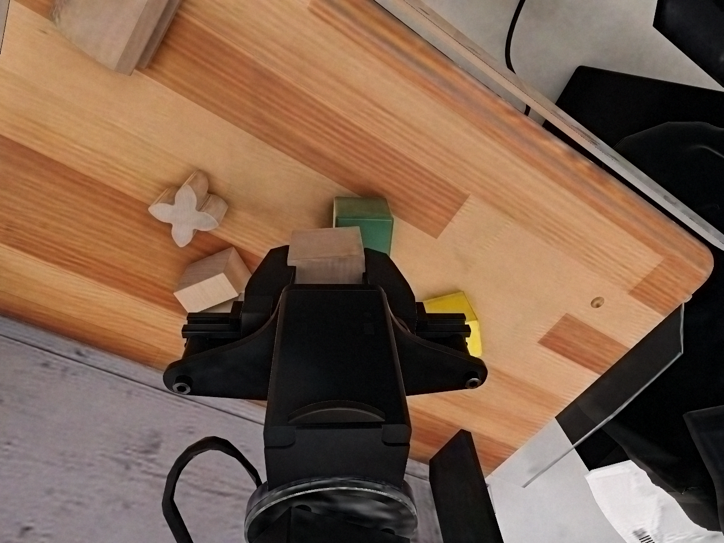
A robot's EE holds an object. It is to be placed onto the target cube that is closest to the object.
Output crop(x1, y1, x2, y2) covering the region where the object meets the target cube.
crop(230, 120, 450, 340)
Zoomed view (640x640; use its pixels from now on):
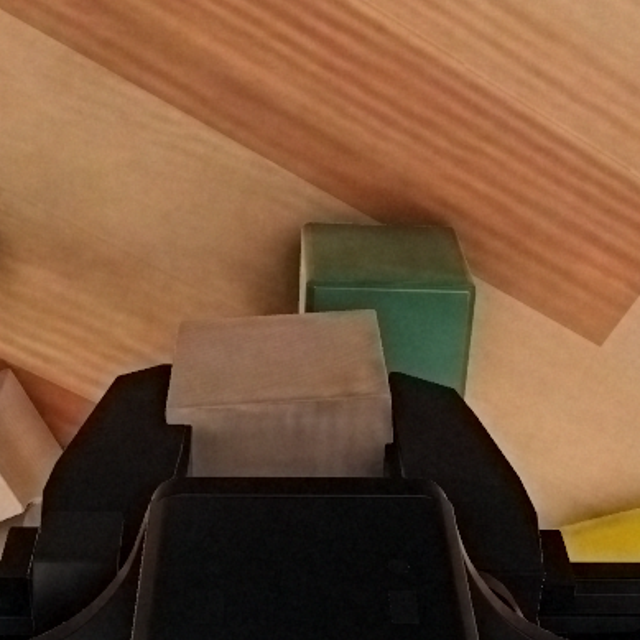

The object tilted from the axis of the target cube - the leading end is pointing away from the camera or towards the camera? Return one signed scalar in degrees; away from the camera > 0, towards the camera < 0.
1

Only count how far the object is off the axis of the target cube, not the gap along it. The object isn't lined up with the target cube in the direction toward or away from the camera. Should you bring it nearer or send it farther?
Farther

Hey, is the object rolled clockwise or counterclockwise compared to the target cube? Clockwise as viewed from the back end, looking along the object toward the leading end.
counterclockwise

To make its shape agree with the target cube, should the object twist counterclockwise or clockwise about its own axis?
clockwise

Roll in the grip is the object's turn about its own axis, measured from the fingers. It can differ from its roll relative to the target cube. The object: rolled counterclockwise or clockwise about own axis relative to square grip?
counterclockwise
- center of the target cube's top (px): [386, 362]
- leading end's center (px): [284, 397]
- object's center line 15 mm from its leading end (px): [285, 444]
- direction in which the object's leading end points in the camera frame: [-0.08, -0.48, 0.87]
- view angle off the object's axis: 27 degrees
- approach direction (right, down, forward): [-0.08, -0.50, 0.86]

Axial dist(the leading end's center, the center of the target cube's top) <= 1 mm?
no
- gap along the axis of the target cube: 17.9 mm
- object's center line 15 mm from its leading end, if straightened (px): [285, 446]
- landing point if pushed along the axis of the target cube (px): [283, 347]
